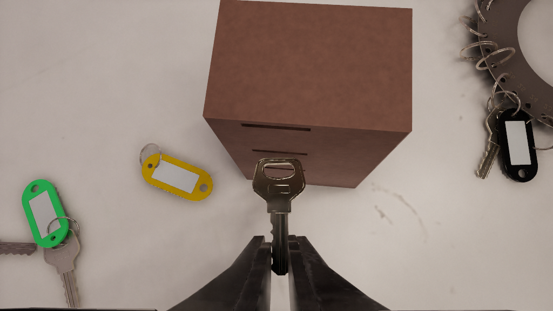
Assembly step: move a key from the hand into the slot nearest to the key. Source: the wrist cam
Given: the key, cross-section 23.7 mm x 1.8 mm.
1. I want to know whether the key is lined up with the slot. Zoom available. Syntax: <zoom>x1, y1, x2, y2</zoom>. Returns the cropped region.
<zoom>190, 110, 380, 300</zoom>
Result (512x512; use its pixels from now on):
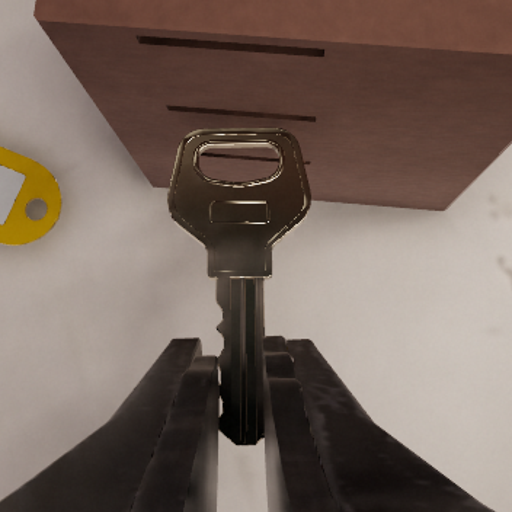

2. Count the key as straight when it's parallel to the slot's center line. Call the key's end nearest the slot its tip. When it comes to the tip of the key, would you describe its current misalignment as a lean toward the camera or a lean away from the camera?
Away

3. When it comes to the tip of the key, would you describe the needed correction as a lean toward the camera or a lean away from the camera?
Toward
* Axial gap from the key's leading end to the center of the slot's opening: 2.4 mm
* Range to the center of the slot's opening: 16.4 cm

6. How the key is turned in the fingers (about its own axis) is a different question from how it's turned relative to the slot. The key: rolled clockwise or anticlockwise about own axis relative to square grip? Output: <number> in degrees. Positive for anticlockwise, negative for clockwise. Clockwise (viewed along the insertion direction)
0
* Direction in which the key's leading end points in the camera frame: [-0.01, -0.92, 0.39]

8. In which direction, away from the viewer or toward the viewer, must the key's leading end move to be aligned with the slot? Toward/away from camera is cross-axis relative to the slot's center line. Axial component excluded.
Toward

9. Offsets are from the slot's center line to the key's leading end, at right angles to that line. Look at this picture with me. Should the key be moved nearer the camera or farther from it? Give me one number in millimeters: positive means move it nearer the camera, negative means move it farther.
+1.7 mm
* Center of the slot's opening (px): (241, 113)
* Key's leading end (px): (238, 129)
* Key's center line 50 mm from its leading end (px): (241, 437)
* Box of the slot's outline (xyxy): [166, 105, 316, 122]

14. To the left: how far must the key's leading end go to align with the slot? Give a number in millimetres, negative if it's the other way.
-0.2

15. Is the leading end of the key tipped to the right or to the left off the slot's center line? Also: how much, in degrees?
Left, 6°

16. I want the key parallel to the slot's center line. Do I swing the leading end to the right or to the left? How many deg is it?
Right, 6°
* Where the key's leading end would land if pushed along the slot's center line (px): (239, 116)

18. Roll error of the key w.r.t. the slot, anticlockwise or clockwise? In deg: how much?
Clockwise, 1°
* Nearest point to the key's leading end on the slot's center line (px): (239, 127)
